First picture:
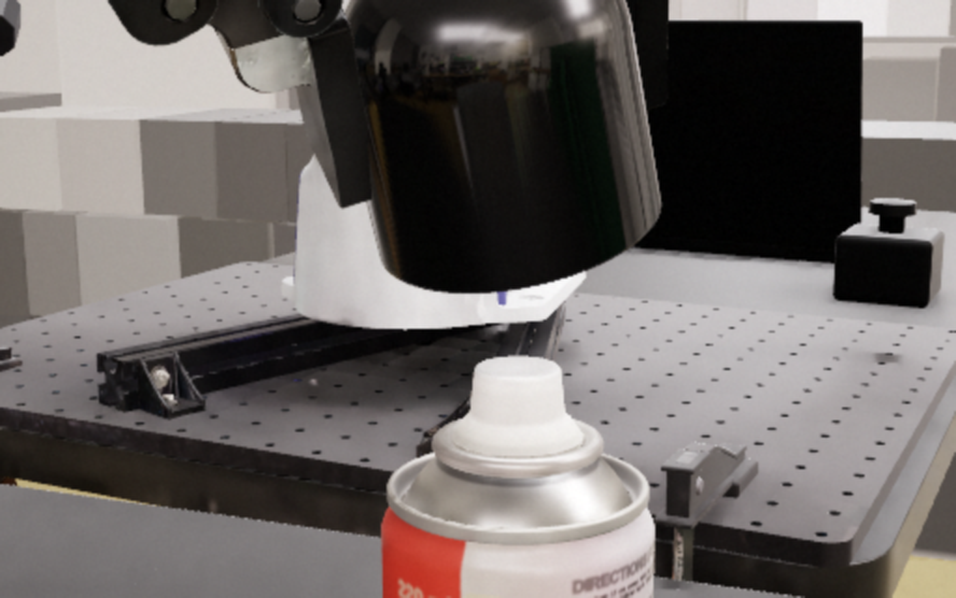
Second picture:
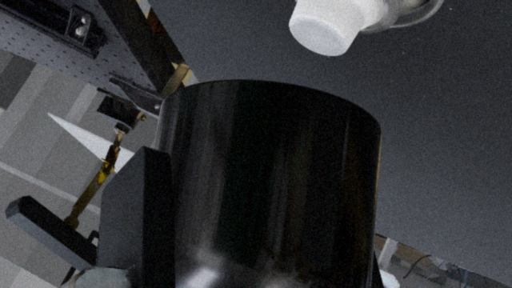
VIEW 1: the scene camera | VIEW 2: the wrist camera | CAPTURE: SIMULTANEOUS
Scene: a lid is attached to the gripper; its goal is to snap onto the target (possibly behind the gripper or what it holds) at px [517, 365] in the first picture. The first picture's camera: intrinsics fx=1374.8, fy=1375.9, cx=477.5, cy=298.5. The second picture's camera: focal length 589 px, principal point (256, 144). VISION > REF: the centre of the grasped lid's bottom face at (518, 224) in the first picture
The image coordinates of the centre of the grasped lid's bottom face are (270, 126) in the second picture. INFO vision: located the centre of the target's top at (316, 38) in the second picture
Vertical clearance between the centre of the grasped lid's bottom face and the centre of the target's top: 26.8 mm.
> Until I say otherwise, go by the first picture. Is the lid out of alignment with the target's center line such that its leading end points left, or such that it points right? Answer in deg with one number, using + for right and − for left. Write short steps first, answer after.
Leading end at (518, 224)
30 mm back along its center line: (487, 71)
If it were straight, that would be at (518, 60)
The difference has a component of 30.8 px left
At about 5.62 px/mm, that's 30.8 / 5.62 = 5.5 mm
Its rear end leans asin(5.5 / 30) = 11° that way, so its leading end points right
Final answer: 11
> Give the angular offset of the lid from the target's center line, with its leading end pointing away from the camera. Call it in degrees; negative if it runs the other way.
16
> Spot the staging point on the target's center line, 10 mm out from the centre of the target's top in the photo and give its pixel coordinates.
(517, 313)
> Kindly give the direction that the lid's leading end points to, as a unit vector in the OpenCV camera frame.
[0.20, 0.87, 0.45]
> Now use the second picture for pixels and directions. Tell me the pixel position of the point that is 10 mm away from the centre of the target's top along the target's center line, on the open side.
(300, 70)
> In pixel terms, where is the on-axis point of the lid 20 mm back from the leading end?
(260, 207)
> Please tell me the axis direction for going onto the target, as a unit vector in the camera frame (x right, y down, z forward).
[0.44, -0.85, 0.28]
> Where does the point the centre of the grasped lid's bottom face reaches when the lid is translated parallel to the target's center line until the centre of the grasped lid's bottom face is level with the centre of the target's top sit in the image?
(315, 37)
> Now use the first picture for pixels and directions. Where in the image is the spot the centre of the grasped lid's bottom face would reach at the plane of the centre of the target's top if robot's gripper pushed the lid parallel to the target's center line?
(519, 365)
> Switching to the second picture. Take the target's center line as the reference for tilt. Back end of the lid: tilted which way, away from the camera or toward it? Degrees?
Toward the camera, 3°
